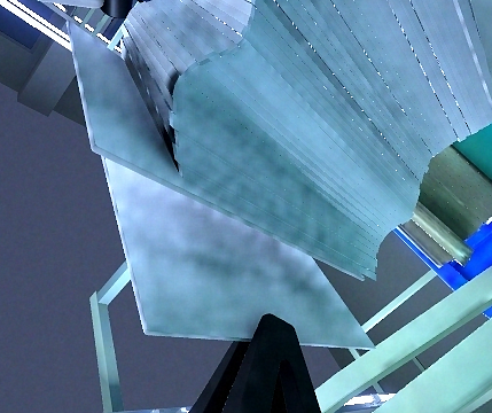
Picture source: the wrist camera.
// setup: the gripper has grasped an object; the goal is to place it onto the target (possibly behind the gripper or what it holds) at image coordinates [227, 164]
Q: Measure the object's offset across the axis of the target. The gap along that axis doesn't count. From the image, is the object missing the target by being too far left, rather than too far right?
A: No
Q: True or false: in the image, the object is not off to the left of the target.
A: True
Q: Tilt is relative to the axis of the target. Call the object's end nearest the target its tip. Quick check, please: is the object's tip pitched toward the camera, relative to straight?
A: Yes
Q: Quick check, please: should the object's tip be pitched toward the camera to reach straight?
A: No
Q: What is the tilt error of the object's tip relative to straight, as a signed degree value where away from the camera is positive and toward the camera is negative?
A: -2°
